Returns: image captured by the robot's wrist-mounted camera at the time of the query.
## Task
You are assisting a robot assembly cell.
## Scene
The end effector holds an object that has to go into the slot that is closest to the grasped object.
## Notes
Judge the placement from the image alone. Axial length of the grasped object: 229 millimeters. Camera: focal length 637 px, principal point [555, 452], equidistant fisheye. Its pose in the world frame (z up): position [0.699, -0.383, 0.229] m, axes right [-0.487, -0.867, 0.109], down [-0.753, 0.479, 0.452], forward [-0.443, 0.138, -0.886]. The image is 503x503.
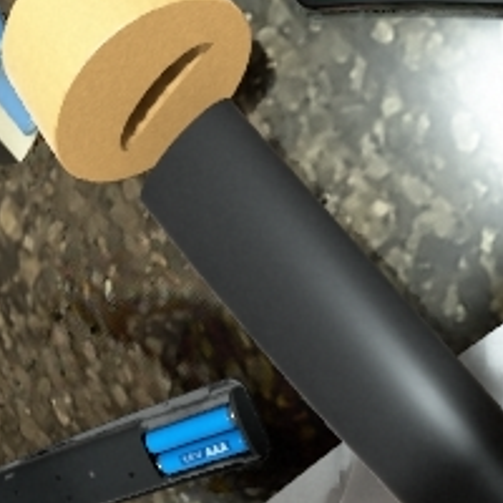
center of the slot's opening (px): [156, 94]
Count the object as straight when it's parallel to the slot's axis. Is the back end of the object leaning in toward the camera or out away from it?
away
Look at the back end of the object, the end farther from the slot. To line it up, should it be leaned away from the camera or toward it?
Toward it
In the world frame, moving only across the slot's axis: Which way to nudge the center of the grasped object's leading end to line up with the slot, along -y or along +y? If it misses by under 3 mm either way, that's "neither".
-y
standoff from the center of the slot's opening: 1.79 cm
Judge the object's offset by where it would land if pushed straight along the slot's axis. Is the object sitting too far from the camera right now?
Yes
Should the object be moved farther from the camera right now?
No
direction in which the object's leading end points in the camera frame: [-0.64, -0.73, -0.23]
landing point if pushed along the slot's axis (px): [146, 111]
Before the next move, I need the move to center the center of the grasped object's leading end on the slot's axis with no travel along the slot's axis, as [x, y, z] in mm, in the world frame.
[1.4, -5.7, 0.8]
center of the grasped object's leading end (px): [175, 149]
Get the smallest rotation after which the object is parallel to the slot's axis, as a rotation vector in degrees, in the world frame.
[-1, 4, 1]
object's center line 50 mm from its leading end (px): [282, 278]
